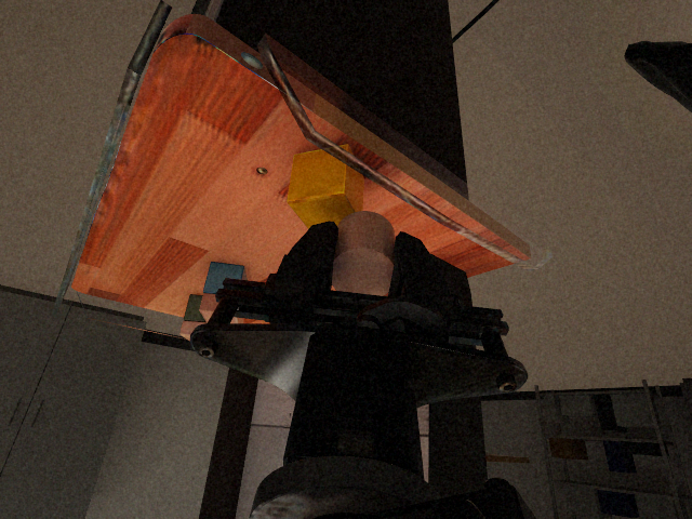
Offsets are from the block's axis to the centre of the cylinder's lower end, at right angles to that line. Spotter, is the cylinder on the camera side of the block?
No

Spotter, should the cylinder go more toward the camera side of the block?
Yes

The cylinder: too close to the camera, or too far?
Too far

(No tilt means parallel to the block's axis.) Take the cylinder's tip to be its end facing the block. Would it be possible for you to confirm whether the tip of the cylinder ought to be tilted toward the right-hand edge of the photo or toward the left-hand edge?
It ought to be tilted toward the left-hand edge.

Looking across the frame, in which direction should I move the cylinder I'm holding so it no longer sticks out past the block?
To the left.

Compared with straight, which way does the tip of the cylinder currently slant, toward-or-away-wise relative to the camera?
Away from the camera
